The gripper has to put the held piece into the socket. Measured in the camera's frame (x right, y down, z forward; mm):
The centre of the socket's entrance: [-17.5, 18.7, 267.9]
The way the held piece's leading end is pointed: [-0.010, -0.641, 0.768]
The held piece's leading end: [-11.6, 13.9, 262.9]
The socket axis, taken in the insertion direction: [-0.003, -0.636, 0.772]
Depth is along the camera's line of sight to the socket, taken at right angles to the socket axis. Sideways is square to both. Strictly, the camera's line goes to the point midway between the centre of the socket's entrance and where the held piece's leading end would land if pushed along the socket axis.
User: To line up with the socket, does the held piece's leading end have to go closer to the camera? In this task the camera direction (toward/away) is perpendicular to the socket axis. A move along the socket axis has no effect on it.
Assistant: No
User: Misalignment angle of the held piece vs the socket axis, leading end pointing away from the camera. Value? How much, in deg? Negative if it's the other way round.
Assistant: 0
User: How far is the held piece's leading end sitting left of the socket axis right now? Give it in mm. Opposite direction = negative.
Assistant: -5.4
